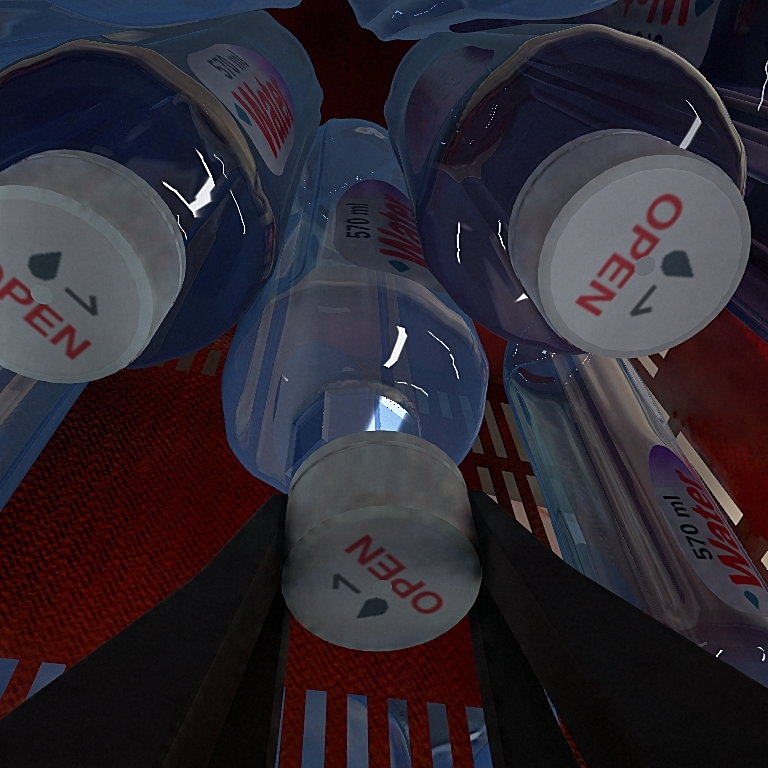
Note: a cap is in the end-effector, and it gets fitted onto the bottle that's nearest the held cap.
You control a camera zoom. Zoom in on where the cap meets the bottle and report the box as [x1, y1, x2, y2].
[170, 430, 450, 710]
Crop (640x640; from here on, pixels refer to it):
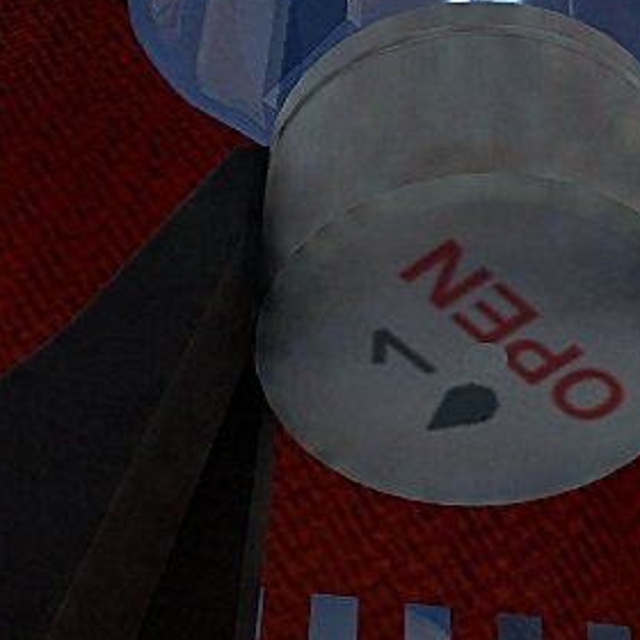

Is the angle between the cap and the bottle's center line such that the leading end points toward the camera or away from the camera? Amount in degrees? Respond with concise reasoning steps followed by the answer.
Leading end at [474, 169]
10 mm back along its center line: [479, 259]
If it were straight, that would be at [479, 263]
The difference has a component of 4.2 px toward the camera
At about 10.01 px/mm, that's 4.2 / 10.01 = 0.4 mm
Its rear end leans asin(0.4 / 10) = 2° that way, so its leading end points away from the camera
Answer: Away, 2°

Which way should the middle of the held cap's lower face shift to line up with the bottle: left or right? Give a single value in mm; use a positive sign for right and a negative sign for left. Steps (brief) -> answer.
Leading end at [474, 169], bottle at [425, 140]
Gap along the axis ≈ 3.3 mm
Pushed straight on, it lands at [472, 141]
Its miss has a component of 47.5 px right
Scale that way ≈ 12.49 px/mm
Offset = 47.5 / 12.49 = 3.8 mm
Answer: -3.8

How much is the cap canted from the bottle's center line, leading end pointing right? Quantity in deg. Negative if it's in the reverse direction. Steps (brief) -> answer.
Leading end at [474, 169]
10 mm back along its center line: [479, 259]
If it were straight, that would be at [479, 263]
The difference has a component of 0.6 px right
At about 13.81 px/mm, that's 0.6 / 13.81 = 0.0 mm
Its rear end leans asin(0.0 / 10) = 0° that way
Answer: 0

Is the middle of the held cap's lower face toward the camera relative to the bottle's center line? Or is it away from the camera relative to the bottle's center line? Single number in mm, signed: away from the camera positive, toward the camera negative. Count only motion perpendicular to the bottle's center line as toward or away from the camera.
0.3

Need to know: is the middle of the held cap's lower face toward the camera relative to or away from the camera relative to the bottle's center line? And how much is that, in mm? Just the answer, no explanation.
Away, 0.3 mm
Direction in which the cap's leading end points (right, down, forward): [-0.05, -0.48, 0.87]
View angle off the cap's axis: 39°
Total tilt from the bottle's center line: 2°
